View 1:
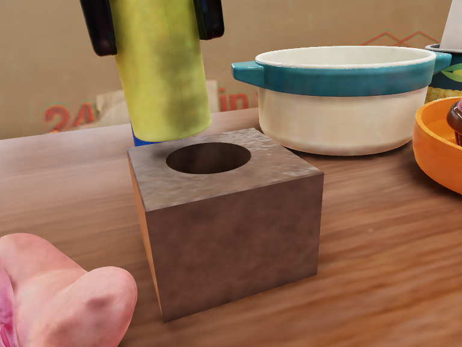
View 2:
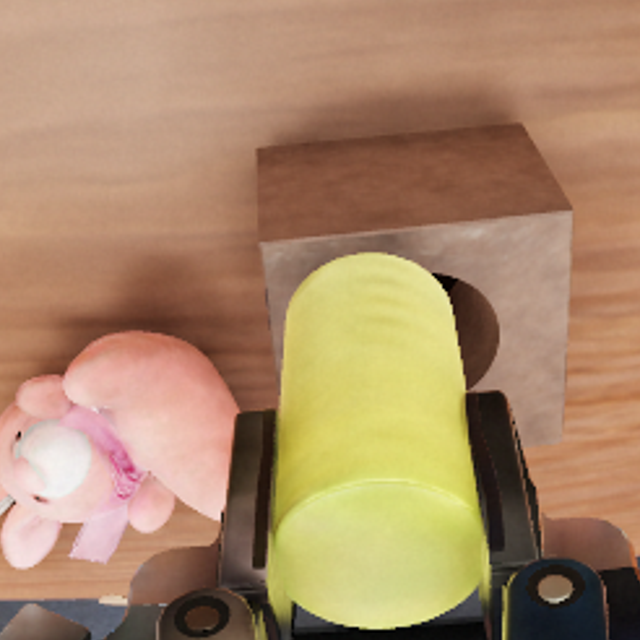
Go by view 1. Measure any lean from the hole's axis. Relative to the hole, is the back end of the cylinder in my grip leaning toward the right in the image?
No
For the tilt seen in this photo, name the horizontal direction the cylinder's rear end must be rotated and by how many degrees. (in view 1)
Right, 4°
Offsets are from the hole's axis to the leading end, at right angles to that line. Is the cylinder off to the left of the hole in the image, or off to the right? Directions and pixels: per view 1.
It's off to the left.
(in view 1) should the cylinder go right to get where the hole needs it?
yes
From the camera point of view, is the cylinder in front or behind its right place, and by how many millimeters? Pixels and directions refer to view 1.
Behind, 9.7 mm
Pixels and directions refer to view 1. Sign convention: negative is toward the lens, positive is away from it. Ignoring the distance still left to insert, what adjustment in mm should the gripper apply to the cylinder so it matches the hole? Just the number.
-9.7
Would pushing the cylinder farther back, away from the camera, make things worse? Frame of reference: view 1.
Yes
